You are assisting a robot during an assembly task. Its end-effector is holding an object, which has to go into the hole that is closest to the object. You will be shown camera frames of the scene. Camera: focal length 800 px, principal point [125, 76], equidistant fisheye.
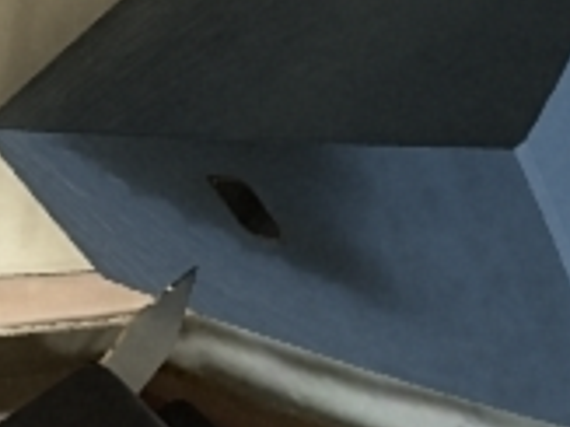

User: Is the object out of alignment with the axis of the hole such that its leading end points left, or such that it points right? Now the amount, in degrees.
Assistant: 6 deg left
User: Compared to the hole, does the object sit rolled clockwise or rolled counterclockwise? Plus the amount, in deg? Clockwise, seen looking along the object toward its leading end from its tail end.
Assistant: 2 deg clockwise
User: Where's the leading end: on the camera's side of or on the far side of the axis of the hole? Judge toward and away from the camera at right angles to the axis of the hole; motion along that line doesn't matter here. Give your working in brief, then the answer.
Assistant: Leading end at [196, 267], hole at [246, 209]
Gap along the axis ≈ 6.4 mm
Pushed straight in, it lands at [233, 225]
Its miss has a component of 20.7 px away from the camera
Scale that way ≈ 3.57 px/mm
Offset = 20.7 / 3.57 = 5.8 mm
=> far side
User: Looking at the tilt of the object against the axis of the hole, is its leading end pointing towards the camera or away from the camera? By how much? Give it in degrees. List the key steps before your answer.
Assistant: If it were straight, the object would be seen about 73° from end-on
It's seen about 71° from end-on
Its tail end leans 73 - 71 = 2° towards the camera, so its leading end points away from the camera
=> 2 deg away
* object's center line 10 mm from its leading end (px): [142, 342]
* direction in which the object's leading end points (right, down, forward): [0.57, -0.68, 0.45]
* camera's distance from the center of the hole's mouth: 8.2 cm
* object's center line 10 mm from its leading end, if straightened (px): [134, 336]
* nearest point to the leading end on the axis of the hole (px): [207, 254]
